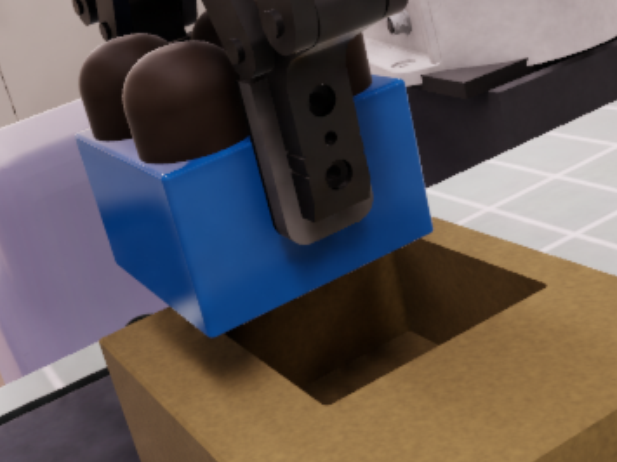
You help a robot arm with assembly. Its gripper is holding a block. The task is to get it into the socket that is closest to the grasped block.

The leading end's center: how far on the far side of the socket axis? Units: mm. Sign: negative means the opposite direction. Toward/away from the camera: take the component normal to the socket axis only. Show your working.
Leading end at (263, 248), socket at (361, 301)
Gap along the axis ≈ 18.1 mm
Pushed straight in, it lands at (280, 309)
Its miss has a component of 11.0 px farther from the camera
Scale that way ≈ 1.79 px/mm
Offset = 11.0 / 1.79 = 6.1 mm
=> 6.1
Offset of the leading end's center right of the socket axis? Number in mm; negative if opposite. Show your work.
Leading end at (263, 248), socket at (361, 301)
Gap along the axis ≈ 18.1 mm
Pushed straight in, it lands at (280, 309)
Its miss has a component of 79.8 px left
Scale that way ≈ 3.9 px/mm
Offset = 79.8 / 3.9 = 20.5 mm
=> -20.5
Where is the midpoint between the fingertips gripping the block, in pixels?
(252, 188)
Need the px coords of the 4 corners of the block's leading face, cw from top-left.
(114, 263), (302, 181), (436, 231), (211, 340)
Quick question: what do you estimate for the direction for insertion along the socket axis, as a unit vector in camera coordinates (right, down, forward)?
[0.27, 0.91, 0.32]
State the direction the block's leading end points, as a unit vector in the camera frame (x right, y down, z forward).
[0.26, 0.91, 0.34]
